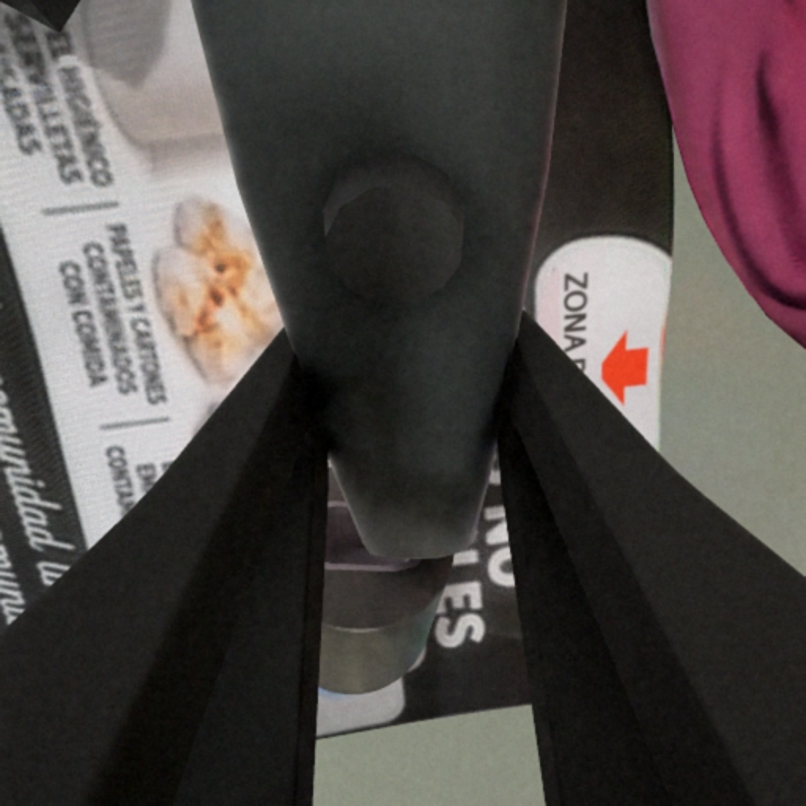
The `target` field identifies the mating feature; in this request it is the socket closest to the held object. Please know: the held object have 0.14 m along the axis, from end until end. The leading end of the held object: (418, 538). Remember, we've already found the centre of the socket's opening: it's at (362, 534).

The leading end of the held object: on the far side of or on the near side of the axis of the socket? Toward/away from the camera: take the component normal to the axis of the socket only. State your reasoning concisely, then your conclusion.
Leading end at (418, 538), socket at (362, 534)
Gap along the axis ≈ 4.9 mm
Pushed straight in, it lands at (415, 548)
Its miss has a component of 5.7 px to the near side
Scale that way ≈ 3.62 px/mm
Offset = 5.7 / 3.62 = 1.6 mm
Final answer: near side
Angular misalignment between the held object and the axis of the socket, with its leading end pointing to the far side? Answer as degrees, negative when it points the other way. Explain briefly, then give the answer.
If it were straight, the held object would be seen about 32° from end-on
It's seen about 22° from end-on
Its tail end leans 32 - 22 = 10° to the near side, so its leading end points to the far side
Final answer: 10
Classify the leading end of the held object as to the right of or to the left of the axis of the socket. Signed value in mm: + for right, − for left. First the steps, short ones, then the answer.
Leading end at (418, 538), socket at (362, 534)
Gap along the axis ≈ 4.9 mm
Pushed straight in, it lands at (415, 548)
Its miss has a component of 55.2 px right
Scale that way ≈ 4.05 px/mm
Offset = 55.2 / 4.05 = 13.6 mm
Final answer: 13.6
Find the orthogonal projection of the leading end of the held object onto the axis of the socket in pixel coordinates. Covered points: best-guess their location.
(363, 523)
